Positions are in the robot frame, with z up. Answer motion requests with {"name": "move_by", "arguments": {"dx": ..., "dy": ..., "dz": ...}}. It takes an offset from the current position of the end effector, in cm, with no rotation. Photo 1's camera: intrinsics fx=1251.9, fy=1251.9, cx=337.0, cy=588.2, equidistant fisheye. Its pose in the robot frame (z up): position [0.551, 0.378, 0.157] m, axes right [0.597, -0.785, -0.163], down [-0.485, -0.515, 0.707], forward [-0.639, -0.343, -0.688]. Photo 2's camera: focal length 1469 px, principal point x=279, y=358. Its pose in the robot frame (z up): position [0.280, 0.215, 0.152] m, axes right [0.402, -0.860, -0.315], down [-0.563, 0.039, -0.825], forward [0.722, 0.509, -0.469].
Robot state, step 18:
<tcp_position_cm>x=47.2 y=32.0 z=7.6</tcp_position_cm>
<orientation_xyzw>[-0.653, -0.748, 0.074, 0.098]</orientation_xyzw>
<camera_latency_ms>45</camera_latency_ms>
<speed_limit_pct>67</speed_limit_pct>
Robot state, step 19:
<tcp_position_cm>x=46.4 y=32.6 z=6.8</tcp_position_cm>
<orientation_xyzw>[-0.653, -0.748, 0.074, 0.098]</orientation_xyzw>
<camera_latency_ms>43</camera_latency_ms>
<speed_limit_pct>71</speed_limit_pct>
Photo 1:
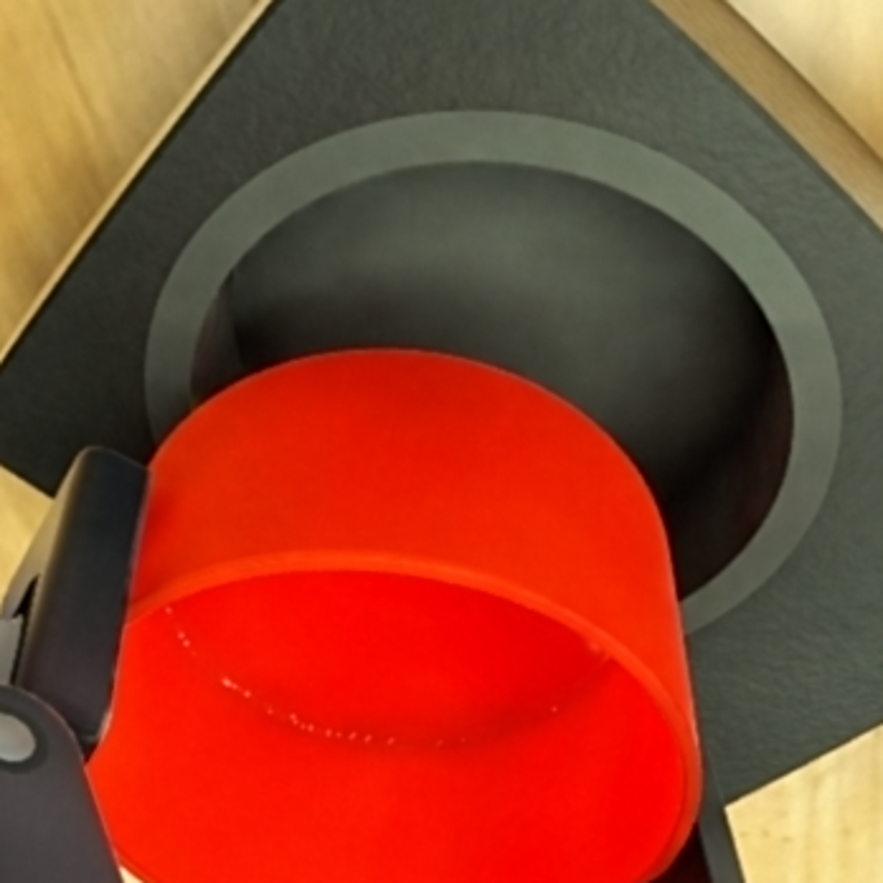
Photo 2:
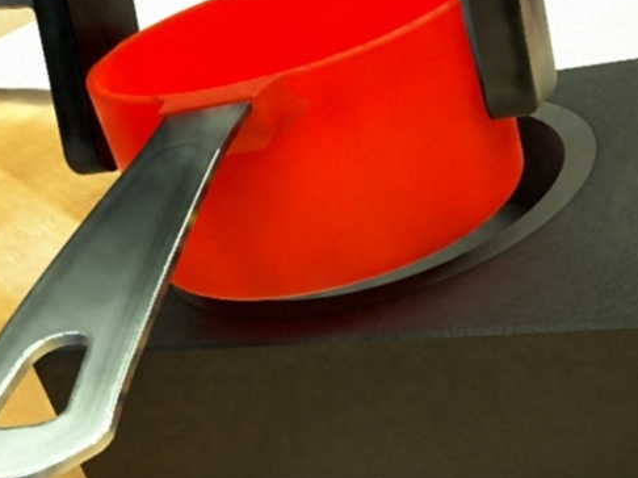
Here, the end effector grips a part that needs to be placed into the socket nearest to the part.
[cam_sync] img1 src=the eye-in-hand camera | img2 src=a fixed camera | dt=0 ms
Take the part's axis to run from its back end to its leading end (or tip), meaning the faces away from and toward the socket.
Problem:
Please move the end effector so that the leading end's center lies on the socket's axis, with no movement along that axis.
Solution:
{"name": "move_by", "arguments": {"dx": 1.7, "dy": 0.2, "dz": 0.0}}
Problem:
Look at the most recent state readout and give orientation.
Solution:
[-0.653, -0.748, 0.074, 0.098]
